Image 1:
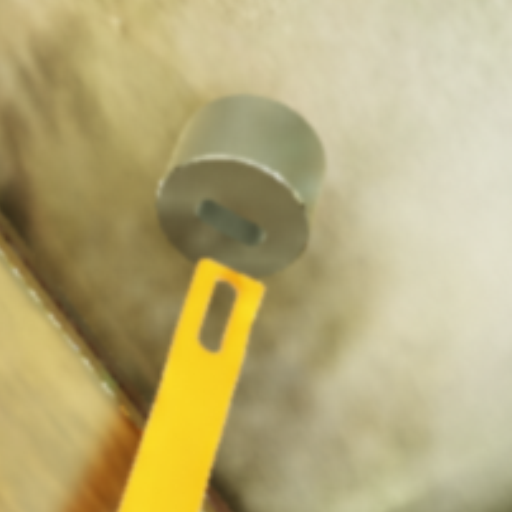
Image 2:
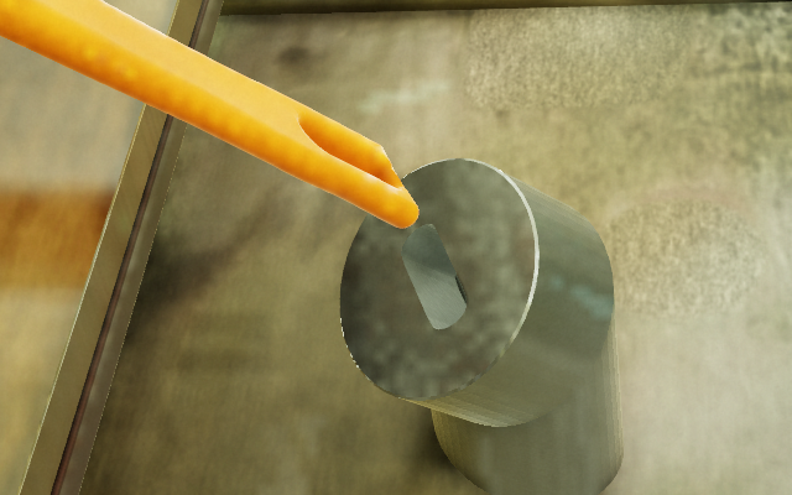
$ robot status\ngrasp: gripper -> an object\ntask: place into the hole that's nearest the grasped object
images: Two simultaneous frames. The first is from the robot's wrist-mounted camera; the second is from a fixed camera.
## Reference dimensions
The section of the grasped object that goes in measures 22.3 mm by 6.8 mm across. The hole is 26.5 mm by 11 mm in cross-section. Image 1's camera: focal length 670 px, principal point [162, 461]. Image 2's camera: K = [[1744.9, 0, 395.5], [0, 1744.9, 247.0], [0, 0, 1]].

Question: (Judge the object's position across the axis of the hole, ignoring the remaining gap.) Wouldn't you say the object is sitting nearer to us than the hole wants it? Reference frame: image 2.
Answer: Yes

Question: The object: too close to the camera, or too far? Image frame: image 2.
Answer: Too close

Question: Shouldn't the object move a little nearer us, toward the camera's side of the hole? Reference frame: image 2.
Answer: No

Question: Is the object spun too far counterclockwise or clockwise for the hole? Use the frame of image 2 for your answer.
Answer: Counterclockwise

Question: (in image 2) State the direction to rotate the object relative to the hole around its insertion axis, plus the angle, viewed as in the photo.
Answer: clockwise, 6°

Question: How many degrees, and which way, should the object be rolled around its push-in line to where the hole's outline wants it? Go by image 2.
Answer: 6° clockwise.

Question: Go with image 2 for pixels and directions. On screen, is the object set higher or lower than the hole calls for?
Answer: higher

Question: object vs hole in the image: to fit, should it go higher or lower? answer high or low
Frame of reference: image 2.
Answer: low
